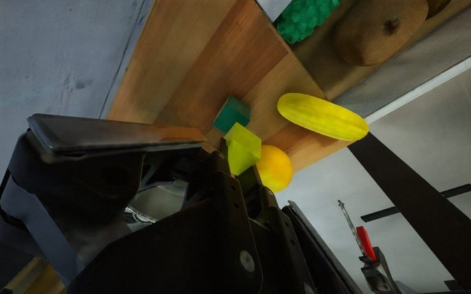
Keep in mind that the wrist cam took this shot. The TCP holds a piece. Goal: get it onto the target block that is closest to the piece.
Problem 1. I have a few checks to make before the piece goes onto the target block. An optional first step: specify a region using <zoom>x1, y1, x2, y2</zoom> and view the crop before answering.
<zoom>190, 90, 290, 190</zoom>
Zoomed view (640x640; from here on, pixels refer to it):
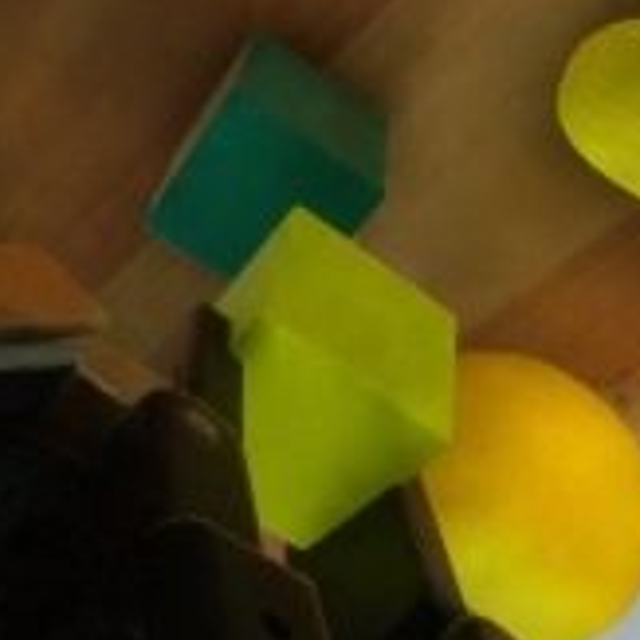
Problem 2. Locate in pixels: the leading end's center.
(321, 324)
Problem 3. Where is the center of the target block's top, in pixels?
(261, 213)
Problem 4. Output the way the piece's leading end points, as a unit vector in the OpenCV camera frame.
[0.15, -0.58, 0.80]
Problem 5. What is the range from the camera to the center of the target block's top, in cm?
16.3 cm
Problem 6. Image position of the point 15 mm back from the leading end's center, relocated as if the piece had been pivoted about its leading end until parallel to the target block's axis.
(312, 385)
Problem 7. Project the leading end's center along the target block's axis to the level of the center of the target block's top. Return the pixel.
(330, 261)
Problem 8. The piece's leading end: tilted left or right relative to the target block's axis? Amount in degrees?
3.1° right
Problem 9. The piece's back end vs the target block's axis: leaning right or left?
Left
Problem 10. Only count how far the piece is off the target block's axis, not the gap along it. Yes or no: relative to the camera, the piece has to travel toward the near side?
Yes
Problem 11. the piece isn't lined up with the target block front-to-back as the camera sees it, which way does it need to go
forward, toward the camera
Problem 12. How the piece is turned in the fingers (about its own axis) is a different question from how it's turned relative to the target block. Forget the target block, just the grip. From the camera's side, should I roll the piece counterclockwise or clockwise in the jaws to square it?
clockwise
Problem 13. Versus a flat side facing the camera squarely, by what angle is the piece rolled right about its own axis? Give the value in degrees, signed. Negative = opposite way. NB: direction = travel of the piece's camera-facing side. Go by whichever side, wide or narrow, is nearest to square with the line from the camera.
25.0
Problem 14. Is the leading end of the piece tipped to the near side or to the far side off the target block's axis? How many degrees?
0.7° to the far side
